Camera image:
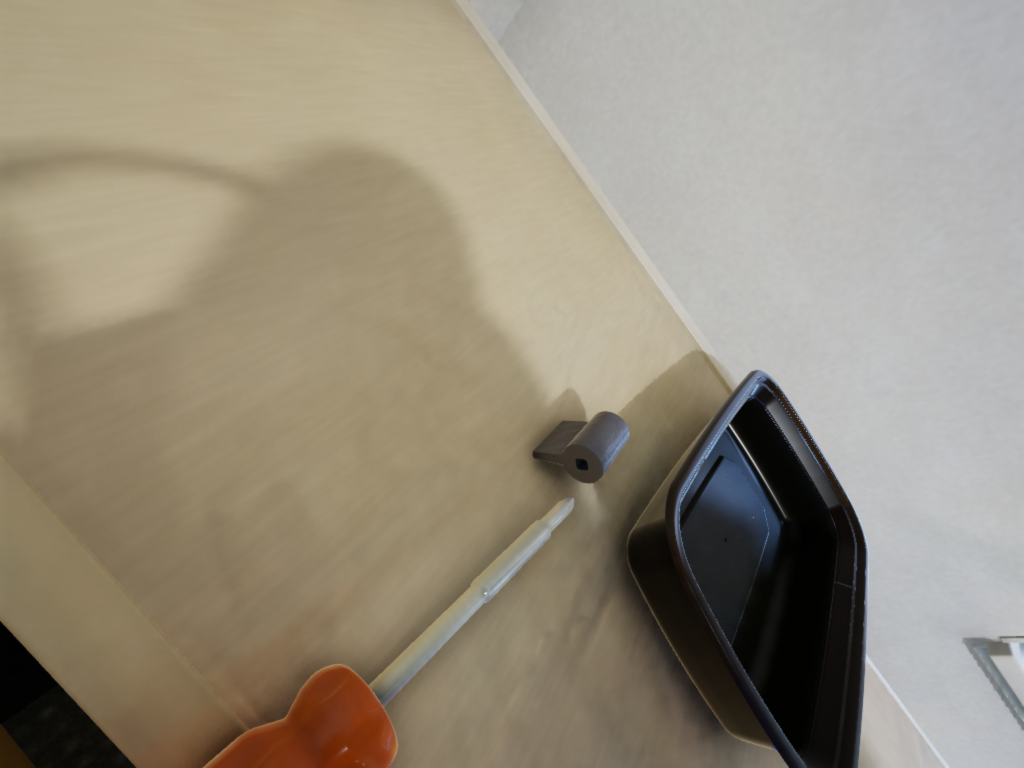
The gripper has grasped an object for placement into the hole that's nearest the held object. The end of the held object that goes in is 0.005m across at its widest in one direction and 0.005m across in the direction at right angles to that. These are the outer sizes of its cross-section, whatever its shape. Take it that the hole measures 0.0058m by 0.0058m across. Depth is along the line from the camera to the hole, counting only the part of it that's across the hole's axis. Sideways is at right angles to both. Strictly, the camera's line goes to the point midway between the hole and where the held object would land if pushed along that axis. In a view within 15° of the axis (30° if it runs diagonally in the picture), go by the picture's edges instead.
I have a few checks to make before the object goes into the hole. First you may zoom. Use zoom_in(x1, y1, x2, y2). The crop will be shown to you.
zoom_in(510, 450, 640, 580)
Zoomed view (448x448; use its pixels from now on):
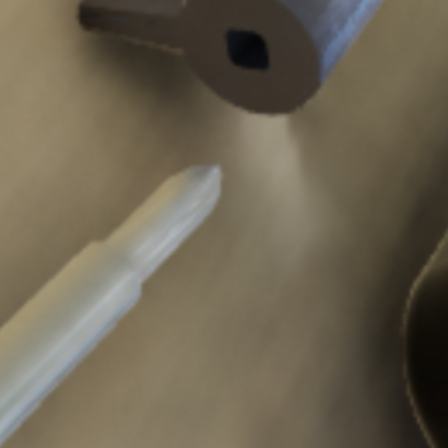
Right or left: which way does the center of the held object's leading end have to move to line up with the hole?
Left
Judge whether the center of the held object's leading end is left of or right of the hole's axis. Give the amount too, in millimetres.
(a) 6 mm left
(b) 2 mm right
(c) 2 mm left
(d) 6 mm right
d
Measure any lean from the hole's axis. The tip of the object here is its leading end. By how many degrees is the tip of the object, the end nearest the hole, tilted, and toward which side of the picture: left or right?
6° to the right
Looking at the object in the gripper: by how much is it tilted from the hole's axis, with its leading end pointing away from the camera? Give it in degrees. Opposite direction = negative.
1
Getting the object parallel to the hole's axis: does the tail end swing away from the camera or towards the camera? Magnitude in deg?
1° away
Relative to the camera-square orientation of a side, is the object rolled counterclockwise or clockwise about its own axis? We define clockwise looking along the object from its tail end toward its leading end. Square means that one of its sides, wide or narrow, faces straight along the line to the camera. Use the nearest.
Clockwise
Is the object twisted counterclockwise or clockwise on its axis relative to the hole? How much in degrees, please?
Hard to tell from this view: probably between 5° counterclockwise and 34° counterclockwise. I'd look again from closer, or from another side.
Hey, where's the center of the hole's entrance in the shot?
(247, 49)
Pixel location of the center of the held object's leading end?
(216, 168)
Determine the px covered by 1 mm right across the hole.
8.1
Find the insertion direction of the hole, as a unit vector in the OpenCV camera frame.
[0.54, -0.41, 0.73]
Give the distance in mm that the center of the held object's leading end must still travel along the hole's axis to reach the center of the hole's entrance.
18 mm
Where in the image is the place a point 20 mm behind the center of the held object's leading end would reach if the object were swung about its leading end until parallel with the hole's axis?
(134, 277)
